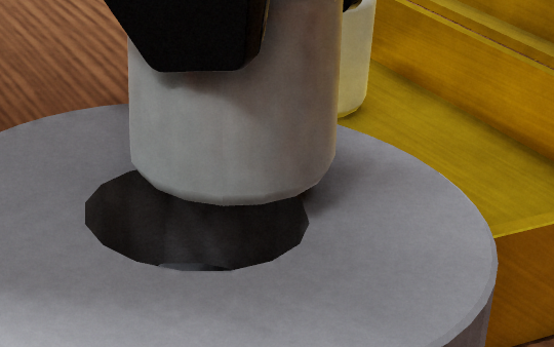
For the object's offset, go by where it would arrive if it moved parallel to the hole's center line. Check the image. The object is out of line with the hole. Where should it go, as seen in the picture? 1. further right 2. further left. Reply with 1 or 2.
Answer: 2
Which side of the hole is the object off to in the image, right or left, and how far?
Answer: Right, 5 mm
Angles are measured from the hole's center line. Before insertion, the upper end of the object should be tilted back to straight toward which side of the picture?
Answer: Right
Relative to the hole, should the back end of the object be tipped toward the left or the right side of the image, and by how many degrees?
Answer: Toward the right side, 2 degrees
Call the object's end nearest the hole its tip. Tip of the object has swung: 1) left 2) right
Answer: 2
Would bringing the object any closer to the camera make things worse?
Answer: No
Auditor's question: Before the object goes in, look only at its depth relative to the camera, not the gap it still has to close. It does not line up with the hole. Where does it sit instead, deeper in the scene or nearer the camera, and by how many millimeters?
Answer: Deeper in the scene, 9 mm
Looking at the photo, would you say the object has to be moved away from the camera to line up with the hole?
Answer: No
